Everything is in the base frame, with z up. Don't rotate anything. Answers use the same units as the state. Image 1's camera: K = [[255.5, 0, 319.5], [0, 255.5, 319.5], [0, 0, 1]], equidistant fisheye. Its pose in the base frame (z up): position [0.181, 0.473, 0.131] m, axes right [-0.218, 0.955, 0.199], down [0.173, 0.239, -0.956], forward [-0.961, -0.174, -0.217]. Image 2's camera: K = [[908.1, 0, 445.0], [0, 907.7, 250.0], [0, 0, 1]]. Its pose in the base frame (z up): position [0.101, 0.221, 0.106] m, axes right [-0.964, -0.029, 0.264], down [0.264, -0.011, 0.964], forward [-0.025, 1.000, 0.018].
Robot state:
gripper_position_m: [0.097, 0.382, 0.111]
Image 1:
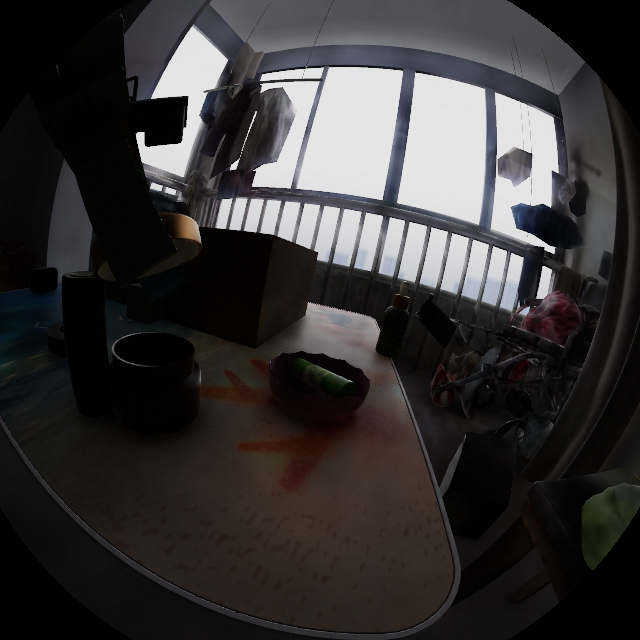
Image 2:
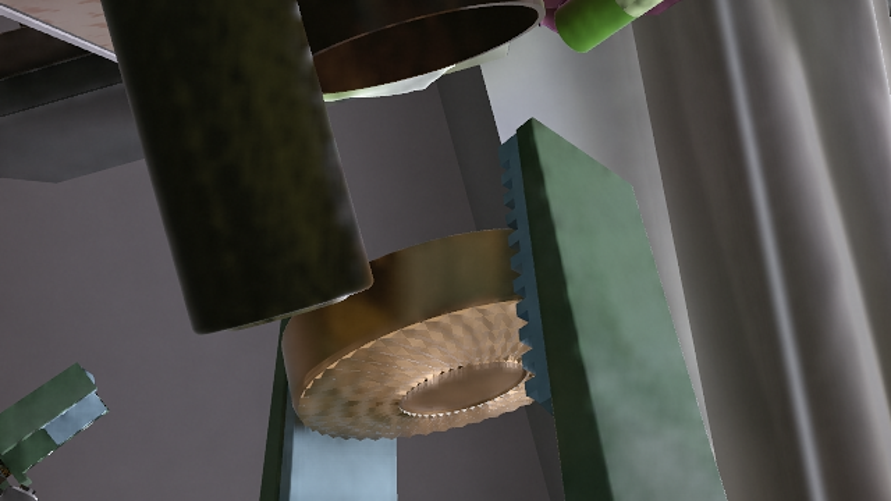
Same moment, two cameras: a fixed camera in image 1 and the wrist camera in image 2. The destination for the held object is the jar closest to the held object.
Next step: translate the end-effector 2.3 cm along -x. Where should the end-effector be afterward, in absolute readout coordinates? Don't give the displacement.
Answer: [0.074, 0.382, 0.111]
